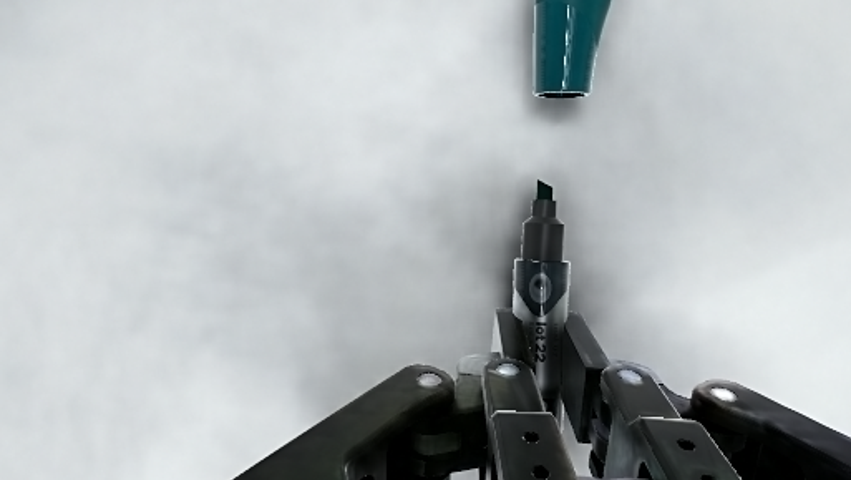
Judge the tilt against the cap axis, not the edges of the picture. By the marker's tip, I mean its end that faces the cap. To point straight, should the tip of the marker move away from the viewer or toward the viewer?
toward

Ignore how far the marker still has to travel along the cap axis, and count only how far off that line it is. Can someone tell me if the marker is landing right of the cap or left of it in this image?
It's landing left of it.

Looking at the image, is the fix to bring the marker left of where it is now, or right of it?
The fix is to bring it right.
